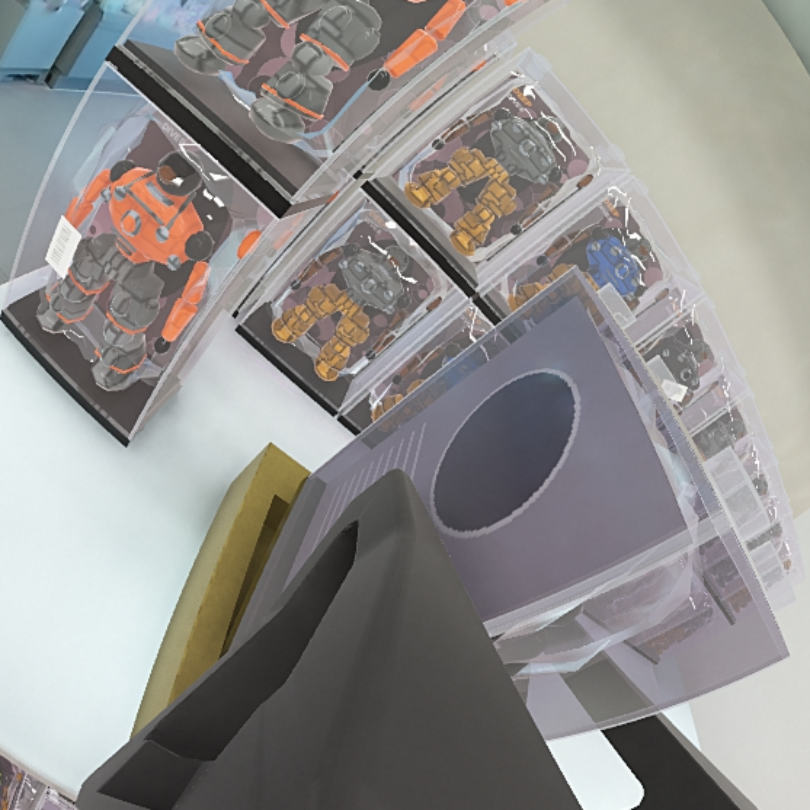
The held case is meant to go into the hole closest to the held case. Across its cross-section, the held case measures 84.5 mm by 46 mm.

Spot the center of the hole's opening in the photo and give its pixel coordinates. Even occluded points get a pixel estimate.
[301, 620]
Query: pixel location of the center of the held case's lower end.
[316, 613]
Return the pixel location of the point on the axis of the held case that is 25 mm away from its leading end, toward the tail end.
[365, 591]
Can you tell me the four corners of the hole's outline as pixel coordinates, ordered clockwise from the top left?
[274, 493], [368, 555], [345, 761], [203, 714]
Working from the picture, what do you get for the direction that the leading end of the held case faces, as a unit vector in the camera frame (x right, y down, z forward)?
[-0.73, 0.53, 0.44]
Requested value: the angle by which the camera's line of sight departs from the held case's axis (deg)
37
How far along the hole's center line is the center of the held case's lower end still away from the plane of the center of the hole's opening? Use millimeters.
9.5 mm
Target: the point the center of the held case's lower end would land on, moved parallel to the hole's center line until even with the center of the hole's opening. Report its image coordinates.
[300, 621]
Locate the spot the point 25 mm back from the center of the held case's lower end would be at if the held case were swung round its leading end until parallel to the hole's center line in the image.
[367, 586]
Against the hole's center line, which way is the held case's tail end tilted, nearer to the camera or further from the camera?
Nearer
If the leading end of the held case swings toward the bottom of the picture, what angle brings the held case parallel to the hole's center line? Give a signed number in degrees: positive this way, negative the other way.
+2
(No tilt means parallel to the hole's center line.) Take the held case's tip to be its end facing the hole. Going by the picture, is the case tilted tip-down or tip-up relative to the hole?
tip-up
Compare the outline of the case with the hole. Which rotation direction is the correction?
Counterclockwise
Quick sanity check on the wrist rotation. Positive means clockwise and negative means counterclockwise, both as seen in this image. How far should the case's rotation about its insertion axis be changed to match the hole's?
-5°
